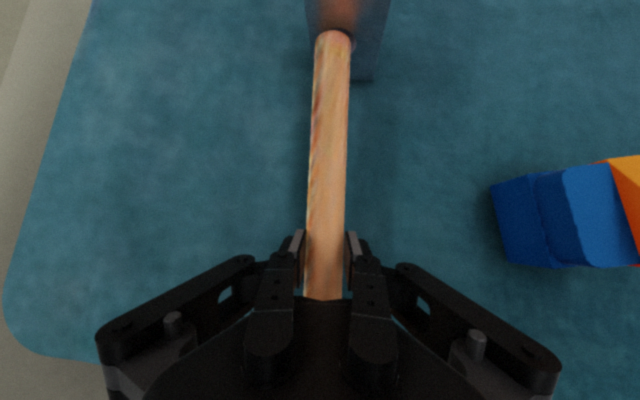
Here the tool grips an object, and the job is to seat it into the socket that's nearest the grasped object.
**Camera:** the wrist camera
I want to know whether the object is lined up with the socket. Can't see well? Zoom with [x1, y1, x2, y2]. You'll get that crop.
[260, 0, 440, 180]
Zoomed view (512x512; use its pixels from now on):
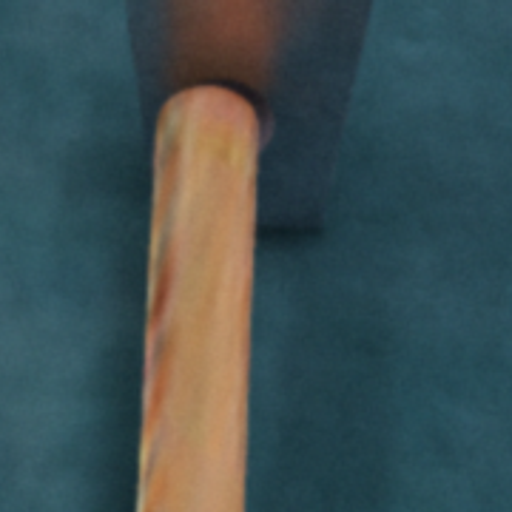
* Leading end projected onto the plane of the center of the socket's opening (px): (209, 102)
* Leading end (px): (207, 123)
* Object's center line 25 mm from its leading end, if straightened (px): (197, 210)
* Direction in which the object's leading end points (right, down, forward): [0.04, -1.00, 0.08]
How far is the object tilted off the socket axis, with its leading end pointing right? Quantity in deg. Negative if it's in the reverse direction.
-4
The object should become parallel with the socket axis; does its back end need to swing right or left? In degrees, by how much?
4° left
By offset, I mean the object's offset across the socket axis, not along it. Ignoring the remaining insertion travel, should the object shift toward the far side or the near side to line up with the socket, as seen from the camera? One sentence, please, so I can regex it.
It should shift toward the far side.
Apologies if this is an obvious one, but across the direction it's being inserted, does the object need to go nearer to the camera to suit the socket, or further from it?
further
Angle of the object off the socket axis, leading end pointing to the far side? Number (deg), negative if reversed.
-4
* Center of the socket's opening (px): (222, 124)
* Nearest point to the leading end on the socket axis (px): (220, 145)
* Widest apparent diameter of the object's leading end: 100 px
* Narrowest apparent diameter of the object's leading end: 75 px
